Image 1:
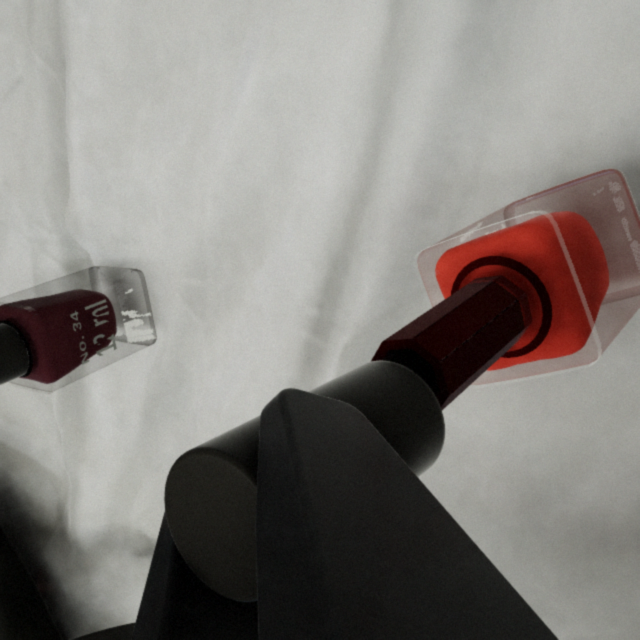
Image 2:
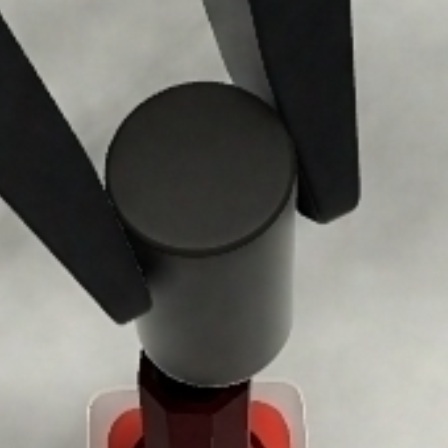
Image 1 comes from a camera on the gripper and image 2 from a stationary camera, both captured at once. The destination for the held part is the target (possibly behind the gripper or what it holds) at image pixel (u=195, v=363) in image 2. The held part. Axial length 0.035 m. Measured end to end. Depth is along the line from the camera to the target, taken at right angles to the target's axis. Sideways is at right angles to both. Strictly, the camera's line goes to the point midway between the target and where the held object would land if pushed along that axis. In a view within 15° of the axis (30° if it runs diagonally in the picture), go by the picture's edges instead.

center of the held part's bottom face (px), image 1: [390, 418]
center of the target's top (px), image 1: [407, 380]
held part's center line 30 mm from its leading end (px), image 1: [248, 508]
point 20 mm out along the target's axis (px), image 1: [325, 444]
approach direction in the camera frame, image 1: [0.58, -0.32, 0.75]
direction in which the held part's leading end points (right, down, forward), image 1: [0.58, -0.22, 0.78]
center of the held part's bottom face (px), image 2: [214, 313]
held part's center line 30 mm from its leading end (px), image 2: [201, 188]
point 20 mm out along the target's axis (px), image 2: [192, 271]
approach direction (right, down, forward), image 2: [0.13, 0.33, 0.93]
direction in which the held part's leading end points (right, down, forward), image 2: [0.17, 0.23, 0.96]
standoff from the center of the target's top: 3.9 mm
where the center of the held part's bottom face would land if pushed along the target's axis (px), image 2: [214, 330]
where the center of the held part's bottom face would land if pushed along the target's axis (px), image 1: [404, 407]

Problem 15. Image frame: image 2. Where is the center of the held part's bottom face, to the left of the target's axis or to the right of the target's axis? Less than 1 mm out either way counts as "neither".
right

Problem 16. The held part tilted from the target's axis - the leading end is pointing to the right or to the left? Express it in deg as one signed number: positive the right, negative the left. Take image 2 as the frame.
+2.1

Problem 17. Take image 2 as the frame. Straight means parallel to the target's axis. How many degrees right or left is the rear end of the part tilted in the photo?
2.1° left.

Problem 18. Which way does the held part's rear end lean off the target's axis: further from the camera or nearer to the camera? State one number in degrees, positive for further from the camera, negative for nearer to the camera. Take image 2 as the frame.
-6.0

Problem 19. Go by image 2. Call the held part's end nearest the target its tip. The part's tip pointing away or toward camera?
away

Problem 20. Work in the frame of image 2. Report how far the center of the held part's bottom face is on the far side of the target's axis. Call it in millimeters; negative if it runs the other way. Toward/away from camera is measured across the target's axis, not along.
+3.9

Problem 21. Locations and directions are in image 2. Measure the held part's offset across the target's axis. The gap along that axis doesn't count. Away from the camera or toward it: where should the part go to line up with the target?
Toward it

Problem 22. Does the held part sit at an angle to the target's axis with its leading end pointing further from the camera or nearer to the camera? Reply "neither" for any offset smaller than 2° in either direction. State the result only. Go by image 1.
further
